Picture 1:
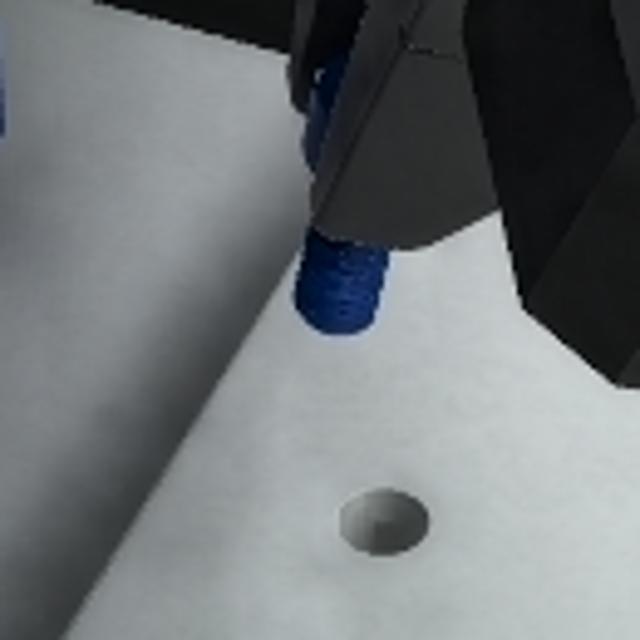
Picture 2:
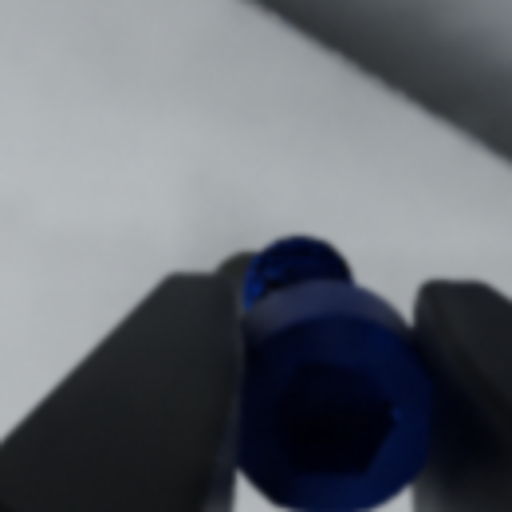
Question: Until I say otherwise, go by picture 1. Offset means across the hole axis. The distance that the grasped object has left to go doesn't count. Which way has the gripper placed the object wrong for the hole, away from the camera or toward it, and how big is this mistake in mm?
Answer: Toward the camera, 2.2 mm.

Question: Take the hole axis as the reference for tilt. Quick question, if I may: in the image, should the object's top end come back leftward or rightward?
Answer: It should come back 9° leftward.

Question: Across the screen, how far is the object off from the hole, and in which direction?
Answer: 5.1 mm to the left

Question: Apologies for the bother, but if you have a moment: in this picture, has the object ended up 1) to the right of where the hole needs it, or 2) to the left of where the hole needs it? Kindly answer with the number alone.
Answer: 2

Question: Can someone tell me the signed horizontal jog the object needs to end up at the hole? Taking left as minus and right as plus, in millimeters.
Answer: +5.1 mm
